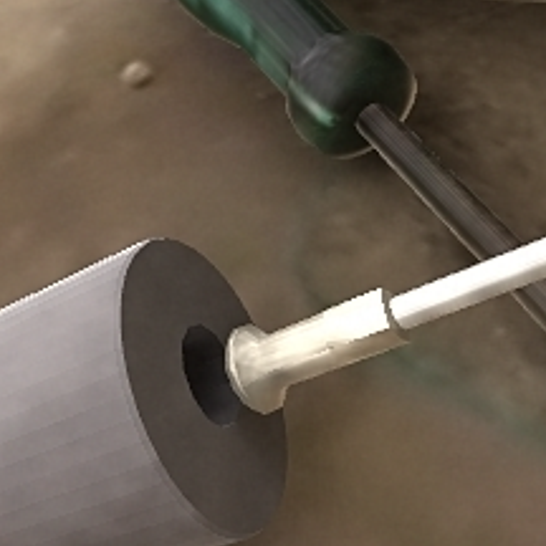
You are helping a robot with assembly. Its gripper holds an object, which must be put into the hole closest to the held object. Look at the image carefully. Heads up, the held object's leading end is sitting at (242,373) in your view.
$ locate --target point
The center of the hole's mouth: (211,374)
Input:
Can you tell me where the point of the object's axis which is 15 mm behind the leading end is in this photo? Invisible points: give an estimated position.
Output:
(365,326)
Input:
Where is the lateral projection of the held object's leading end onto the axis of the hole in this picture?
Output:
(222,370)
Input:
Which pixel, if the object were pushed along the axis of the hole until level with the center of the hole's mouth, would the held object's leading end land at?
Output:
(231,377)
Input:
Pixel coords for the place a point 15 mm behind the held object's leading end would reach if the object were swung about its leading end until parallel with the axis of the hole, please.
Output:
(371,324)
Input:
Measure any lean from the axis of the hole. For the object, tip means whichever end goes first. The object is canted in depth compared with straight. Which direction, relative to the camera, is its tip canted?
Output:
Away from the camera
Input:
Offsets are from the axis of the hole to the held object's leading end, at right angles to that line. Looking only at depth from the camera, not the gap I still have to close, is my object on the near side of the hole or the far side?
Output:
It's on the far side.
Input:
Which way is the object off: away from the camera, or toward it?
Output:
away
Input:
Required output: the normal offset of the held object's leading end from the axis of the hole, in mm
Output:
4.1
